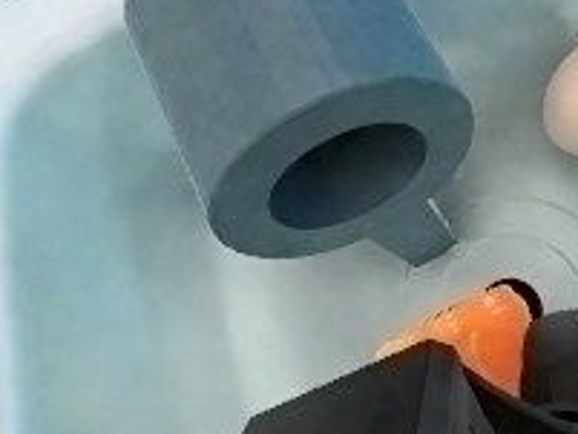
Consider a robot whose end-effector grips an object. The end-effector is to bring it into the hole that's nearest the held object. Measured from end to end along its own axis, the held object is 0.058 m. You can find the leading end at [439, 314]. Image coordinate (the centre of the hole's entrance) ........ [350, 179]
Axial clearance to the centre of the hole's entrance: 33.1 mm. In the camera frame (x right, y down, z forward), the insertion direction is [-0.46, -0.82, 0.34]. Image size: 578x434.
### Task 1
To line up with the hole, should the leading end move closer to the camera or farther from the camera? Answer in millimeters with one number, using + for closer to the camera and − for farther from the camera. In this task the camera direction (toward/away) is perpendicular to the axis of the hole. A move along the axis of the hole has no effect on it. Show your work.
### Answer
Leading end at [439, 314], hole at [350, 179]
Gap along the axis ≈ 33.1 mm
Pushed straight in, it lands at [371, 184]
Its miss has a component of 14.8 px farther from the camera
Scale that way ≈ 2.36 px/mm
Offset = 14.8 / 2.36 = 6.3 mm
So: 6.3
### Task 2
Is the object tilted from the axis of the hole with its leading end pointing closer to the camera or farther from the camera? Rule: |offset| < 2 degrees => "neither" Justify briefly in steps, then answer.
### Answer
Leading end at [439, 314]
10 mm back along its center line: [463, 359]
If it were straight, that would be at [462, 357]
The difference has a component of 3.7 px farther from the camera
At about 1.34 px/mm, that's 3.7 / 1.34 = 2.8 mm
Its back end leans asin(2.8 / 10) = 16° that way, so its leading end points closer to the camera
So: Closer
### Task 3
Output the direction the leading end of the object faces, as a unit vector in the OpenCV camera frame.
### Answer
[-0.47, -0.88, 0.07]
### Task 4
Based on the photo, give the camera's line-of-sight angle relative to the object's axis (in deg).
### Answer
87 degrees
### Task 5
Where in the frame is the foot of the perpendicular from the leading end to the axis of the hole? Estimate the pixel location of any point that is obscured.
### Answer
[419, 313]
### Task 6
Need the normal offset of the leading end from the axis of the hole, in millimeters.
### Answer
7.1 mm
